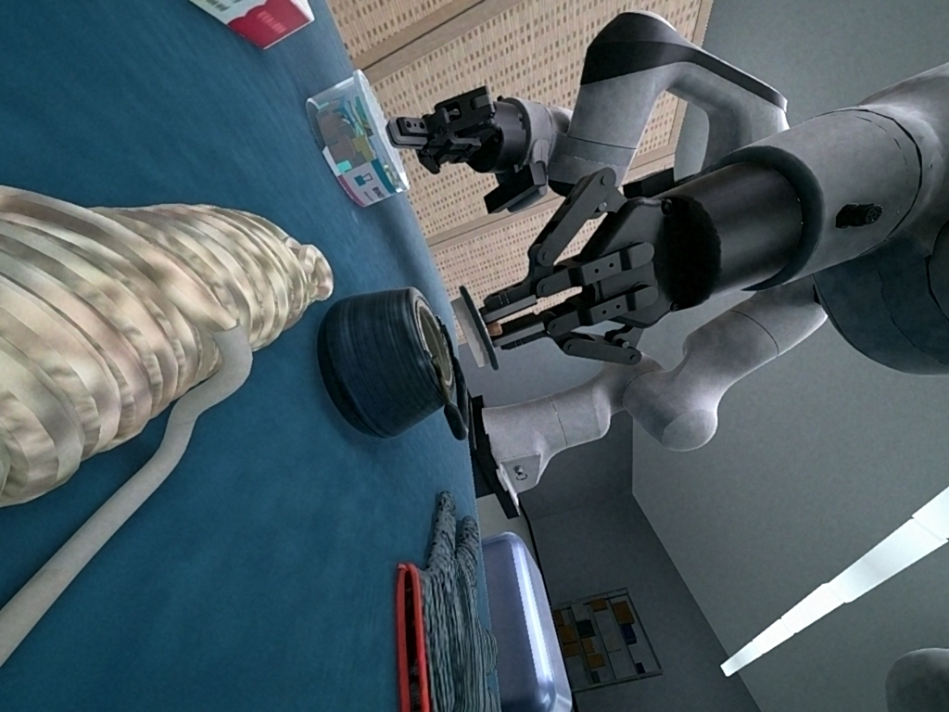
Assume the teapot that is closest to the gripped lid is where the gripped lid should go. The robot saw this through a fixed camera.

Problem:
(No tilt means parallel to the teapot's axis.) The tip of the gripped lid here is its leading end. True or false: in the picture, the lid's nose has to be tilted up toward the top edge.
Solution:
True
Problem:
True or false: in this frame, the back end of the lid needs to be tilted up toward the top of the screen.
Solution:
False
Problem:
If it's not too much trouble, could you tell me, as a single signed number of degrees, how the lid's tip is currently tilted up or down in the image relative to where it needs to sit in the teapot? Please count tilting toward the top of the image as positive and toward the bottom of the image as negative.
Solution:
-4°
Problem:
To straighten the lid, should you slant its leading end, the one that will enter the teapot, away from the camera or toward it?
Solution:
away
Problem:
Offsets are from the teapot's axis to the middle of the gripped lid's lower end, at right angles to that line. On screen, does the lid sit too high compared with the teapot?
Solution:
No
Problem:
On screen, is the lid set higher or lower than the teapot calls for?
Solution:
lower
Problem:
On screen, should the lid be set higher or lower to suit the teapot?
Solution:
higher
